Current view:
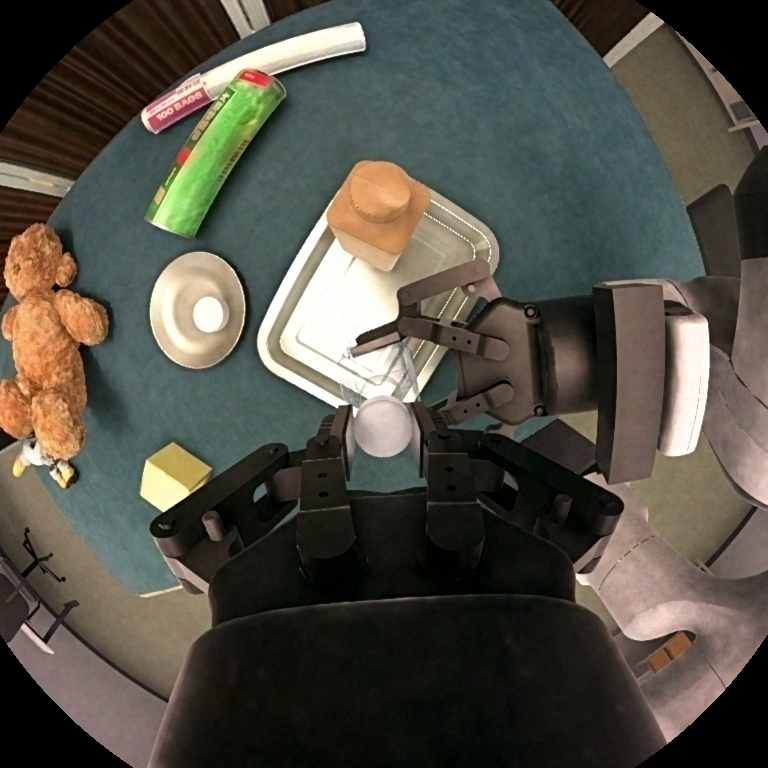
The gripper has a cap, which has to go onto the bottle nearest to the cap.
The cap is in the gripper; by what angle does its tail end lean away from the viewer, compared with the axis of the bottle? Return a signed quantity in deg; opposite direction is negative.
-8
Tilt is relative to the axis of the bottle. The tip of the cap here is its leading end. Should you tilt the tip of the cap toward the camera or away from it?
toward
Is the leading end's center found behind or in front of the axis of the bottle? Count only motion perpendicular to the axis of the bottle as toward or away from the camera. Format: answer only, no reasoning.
behind
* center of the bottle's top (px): [380, 393]
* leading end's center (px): [382, 422]
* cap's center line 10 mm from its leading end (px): [383, 427]
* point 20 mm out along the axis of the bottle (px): [381, 404]
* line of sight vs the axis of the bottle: 17 degrees
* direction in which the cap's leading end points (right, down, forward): [-0.03, -0.12, 0.99]
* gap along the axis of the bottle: 25.7 mm
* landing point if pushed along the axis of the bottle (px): [381, 406]
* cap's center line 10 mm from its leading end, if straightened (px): [383, 429]
